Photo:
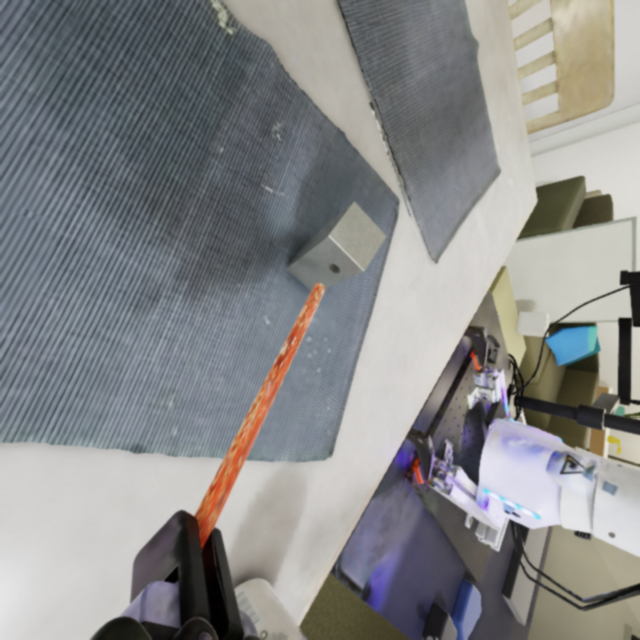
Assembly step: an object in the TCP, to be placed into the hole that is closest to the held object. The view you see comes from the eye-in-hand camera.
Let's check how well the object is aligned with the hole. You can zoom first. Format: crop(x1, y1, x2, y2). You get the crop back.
crop(290, 220, 390, 320)
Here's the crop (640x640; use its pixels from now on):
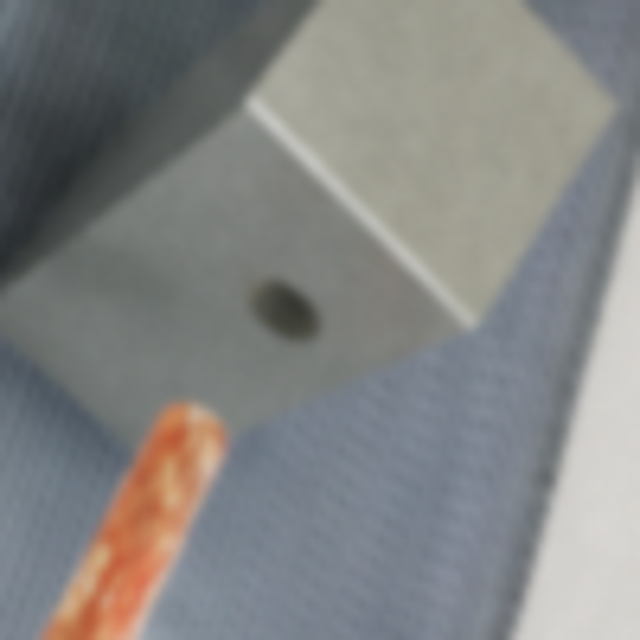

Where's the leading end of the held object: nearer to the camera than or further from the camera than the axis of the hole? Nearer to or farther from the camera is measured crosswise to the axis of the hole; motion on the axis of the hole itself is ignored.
nearer

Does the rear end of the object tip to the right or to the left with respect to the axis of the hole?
right

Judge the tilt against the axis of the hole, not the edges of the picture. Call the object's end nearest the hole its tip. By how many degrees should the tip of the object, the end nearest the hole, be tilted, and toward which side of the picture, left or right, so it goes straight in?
6° to the right

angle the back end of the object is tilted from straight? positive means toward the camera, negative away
+23°
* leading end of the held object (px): (192, 433)
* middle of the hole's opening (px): (283, 310)
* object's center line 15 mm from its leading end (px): (153, 511)
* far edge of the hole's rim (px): (270, 329)
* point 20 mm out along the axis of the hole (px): (199, 429)
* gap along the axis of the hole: 22.6 mm
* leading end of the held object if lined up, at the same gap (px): (188, 446)
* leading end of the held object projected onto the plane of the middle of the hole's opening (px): (288, 296)
